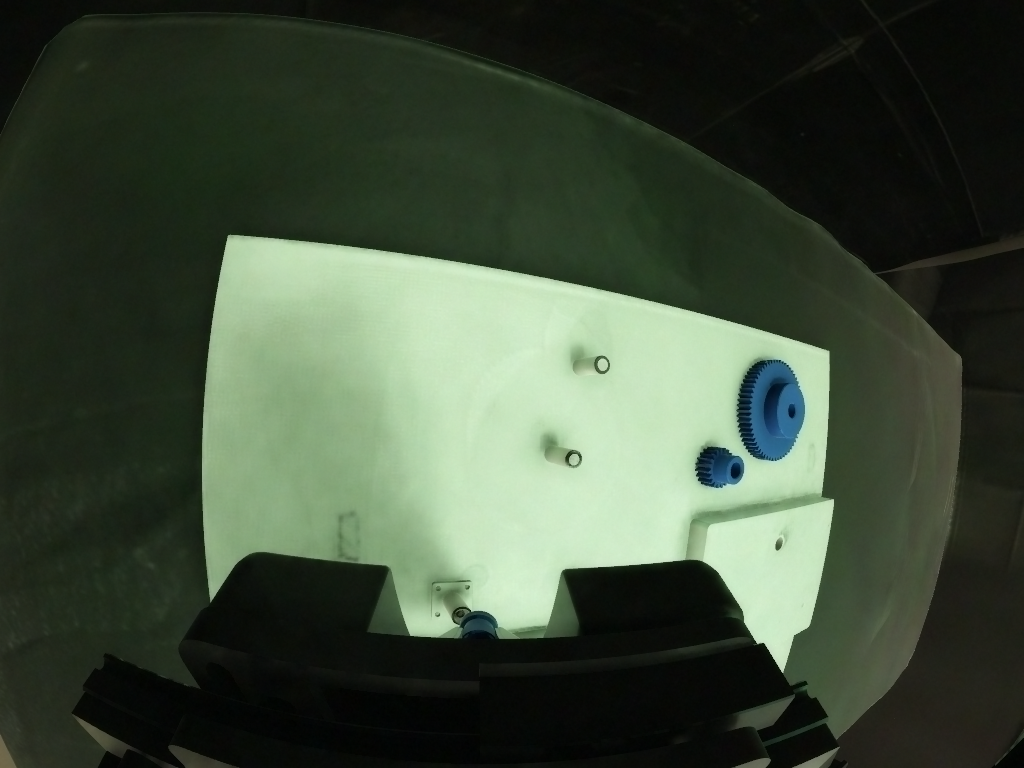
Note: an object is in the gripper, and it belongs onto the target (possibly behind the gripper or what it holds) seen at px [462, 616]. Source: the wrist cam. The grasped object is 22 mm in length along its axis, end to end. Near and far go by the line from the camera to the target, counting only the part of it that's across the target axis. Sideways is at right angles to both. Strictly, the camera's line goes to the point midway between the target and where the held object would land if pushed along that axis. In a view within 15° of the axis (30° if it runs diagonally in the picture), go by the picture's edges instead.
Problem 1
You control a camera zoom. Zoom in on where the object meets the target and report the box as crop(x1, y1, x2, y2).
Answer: crop(430, 560, 530, 660)
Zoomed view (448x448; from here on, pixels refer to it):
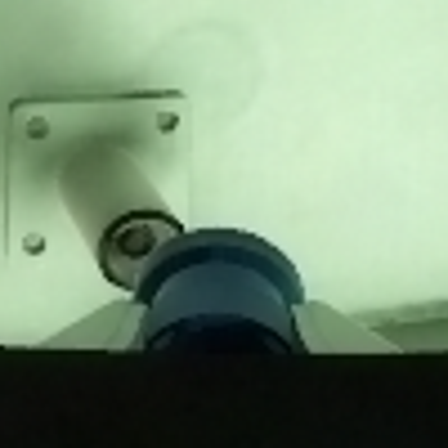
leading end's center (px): (218, 297)
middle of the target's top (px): (144, 253)
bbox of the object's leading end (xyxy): [132, 224, 304, 368]
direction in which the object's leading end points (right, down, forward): [-0.06, 0.05, 1.00]
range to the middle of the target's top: 18.1 cm
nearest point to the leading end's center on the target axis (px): (176, 304)
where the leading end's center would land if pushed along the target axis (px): (184, 247)
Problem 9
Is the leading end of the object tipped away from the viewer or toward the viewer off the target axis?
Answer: away
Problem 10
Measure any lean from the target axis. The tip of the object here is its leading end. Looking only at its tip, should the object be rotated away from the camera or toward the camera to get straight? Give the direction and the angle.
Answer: Toward the camera, 9.5°
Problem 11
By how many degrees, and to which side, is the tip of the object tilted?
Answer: 15.7° to the right
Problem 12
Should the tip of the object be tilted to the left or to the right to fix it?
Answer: The tip should be tilted to the left.
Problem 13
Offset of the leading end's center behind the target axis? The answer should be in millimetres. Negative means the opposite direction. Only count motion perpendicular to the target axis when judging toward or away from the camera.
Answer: 2
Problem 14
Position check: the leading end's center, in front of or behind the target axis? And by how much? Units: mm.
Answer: behind, 2 mm
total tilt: 18.3°
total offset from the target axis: 4 mm
